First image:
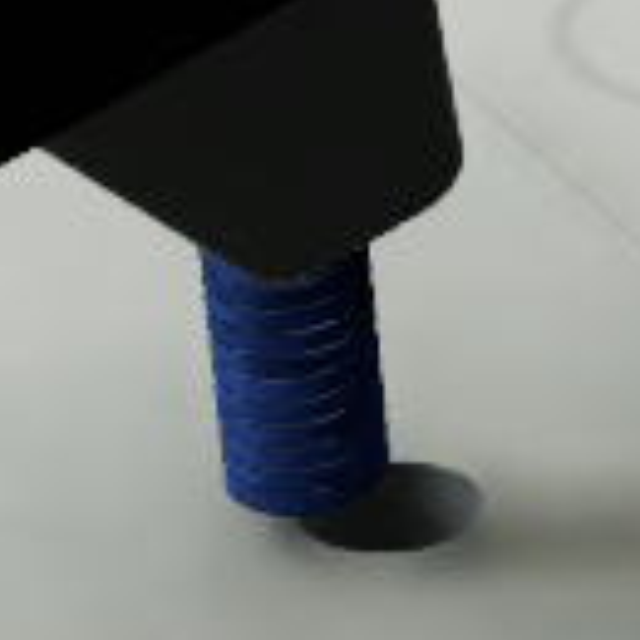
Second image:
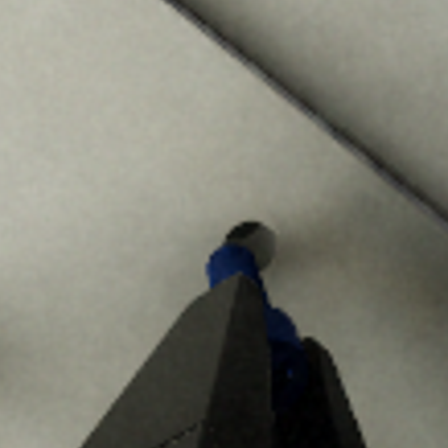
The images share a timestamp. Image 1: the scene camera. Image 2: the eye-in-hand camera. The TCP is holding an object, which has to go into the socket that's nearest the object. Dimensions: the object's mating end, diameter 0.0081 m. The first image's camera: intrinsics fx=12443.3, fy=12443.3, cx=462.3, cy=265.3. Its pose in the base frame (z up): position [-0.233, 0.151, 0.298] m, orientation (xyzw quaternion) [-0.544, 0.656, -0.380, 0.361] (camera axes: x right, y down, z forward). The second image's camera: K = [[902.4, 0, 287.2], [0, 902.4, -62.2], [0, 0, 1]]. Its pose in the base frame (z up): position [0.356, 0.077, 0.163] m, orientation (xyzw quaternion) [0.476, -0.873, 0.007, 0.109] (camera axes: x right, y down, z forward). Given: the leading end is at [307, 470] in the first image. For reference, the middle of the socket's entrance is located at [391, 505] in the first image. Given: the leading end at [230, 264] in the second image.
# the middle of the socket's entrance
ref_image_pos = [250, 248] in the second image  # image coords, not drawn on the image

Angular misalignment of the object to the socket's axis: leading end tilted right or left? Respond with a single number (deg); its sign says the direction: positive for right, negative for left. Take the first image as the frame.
+1

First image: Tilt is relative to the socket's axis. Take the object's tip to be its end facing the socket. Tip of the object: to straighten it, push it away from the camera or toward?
Toward

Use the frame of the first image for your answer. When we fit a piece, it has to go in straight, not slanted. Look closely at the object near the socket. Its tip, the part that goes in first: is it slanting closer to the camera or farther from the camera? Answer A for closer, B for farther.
B
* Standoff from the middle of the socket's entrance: 2 mm
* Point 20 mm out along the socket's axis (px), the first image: [364, 130]
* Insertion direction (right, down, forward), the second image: [-0.20, -0.09, 0.98]
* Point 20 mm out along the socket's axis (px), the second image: [271, 307]

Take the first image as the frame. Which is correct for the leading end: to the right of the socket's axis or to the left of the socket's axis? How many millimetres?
4 mm left
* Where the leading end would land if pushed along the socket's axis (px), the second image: [228, 258]
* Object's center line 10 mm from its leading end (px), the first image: [288, 295]
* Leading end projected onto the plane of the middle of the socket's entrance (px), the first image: [310, 508]
